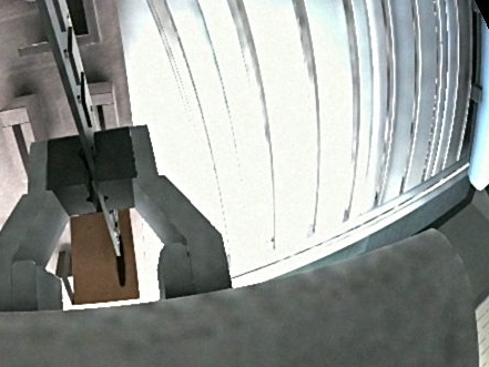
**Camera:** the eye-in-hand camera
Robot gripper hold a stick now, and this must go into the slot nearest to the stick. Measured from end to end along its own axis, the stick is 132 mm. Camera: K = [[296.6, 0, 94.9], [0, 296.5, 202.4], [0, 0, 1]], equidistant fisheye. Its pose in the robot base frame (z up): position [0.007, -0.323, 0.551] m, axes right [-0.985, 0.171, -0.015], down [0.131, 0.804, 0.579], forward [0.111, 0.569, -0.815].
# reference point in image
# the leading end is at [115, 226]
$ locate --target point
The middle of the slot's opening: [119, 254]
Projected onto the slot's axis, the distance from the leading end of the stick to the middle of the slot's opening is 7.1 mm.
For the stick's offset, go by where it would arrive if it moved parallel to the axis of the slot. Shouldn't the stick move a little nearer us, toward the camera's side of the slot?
Yes

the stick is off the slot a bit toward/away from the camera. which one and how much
away, 12.1 mm

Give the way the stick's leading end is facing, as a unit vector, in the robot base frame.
[-0.02, 0.91, -0.42]

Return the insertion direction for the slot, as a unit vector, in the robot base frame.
[0.00, 0.87, -0.49]

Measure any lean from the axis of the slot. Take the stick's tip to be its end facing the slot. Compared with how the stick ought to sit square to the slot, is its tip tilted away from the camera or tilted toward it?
Toward it

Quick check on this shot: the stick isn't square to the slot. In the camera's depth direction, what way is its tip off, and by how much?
Toward the camera, 4.8°
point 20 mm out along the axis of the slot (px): [115, 242]
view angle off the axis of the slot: 15.6°
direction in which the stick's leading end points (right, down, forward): [0.18, 0.49, 0.85]
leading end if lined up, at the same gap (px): [117, 251]
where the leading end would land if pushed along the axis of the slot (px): [117, 231]
